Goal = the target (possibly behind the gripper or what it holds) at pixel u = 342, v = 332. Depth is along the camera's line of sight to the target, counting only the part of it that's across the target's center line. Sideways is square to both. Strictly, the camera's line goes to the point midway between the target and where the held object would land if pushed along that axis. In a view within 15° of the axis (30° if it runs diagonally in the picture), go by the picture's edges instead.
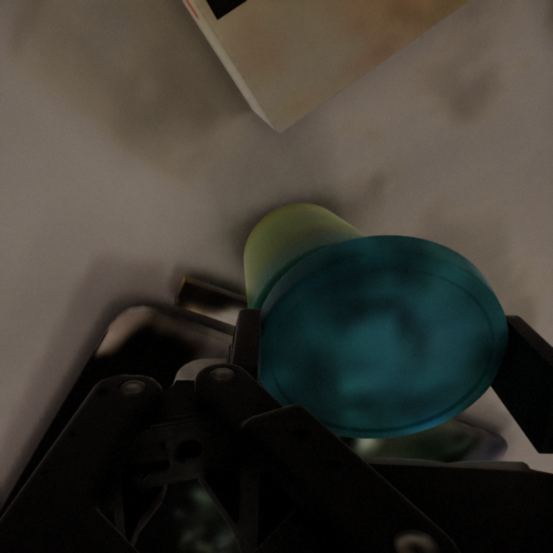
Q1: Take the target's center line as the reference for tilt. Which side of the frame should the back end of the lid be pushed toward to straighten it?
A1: Right
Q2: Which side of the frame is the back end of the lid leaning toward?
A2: Left
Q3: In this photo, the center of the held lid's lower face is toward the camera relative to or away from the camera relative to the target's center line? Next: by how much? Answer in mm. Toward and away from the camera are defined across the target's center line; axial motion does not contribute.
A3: Toward, 9 mm
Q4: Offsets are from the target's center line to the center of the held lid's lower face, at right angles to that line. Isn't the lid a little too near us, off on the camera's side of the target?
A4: Yes
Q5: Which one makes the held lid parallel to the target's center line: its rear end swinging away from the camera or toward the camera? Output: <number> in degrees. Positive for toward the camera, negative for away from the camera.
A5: 4
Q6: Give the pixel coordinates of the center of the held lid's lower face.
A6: (375,336)
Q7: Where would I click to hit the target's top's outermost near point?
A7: (296,260)
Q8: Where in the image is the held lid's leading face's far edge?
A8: (420,407)
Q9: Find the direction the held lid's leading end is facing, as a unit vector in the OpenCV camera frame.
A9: [0.01, -0.57, 0.82]
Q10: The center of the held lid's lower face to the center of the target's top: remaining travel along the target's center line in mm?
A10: 24 mm
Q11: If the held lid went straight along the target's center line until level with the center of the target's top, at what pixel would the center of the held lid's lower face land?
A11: (351,301)
